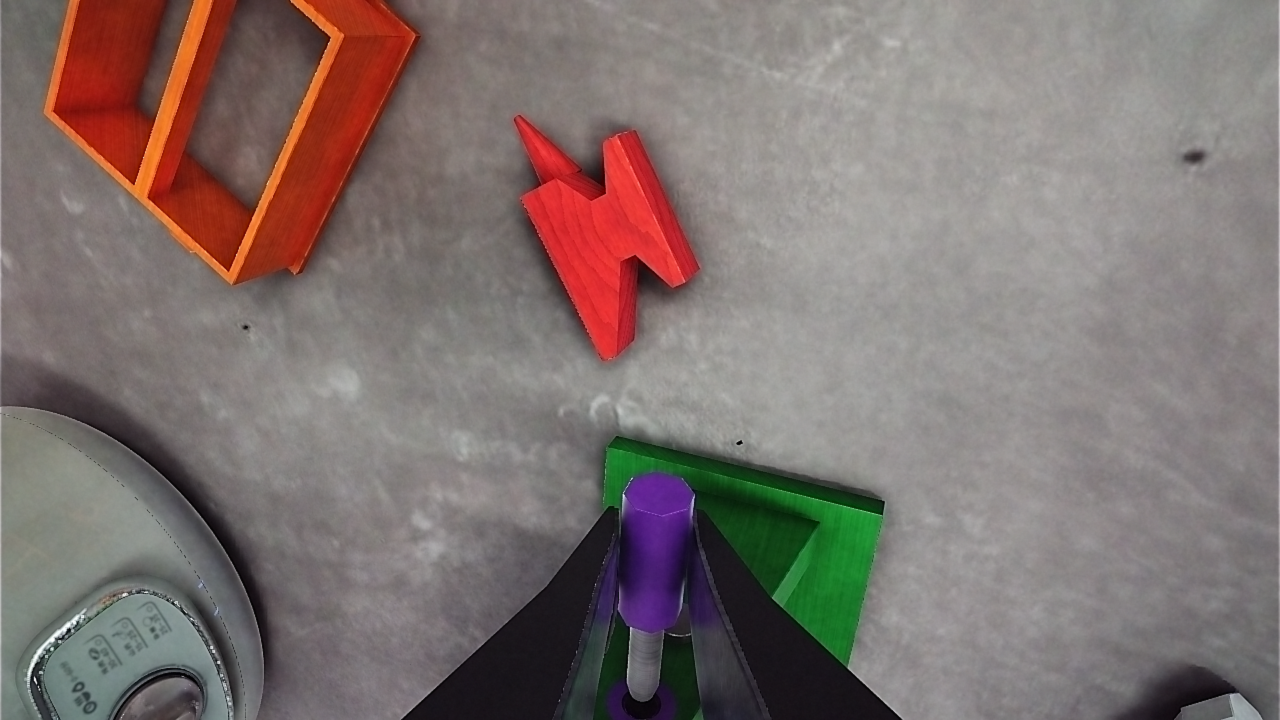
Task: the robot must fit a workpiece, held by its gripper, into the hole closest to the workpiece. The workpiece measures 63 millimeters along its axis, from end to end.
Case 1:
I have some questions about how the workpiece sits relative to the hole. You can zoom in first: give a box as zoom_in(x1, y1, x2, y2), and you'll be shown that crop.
zoom_in(550, 560, 710, 720)
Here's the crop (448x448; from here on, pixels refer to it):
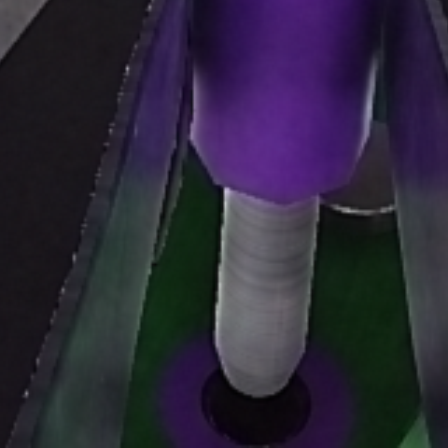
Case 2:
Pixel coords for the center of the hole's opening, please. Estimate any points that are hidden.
(256, 402)
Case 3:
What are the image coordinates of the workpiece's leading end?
(257, 369)
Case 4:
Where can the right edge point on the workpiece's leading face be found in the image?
(294, 373)
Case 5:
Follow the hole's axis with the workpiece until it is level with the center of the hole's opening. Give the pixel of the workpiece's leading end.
(253, 427)
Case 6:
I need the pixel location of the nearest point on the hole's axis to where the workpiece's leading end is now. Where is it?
(260, 345)
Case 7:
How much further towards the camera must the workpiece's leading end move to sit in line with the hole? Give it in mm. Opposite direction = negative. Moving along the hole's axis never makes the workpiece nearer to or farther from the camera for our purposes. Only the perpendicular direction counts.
-2.8
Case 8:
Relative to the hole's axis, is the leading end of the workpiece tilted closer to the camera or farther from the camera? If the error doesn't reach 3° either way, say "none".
Farther
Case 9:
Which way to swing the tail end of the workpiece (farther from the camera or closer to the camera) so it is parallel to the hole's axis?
Farther
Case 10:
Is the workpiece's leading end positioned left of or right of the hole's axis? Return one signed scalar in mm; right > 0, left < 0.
-0.1
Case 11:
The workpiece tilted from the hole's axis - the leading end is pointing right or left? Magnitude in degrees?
0°
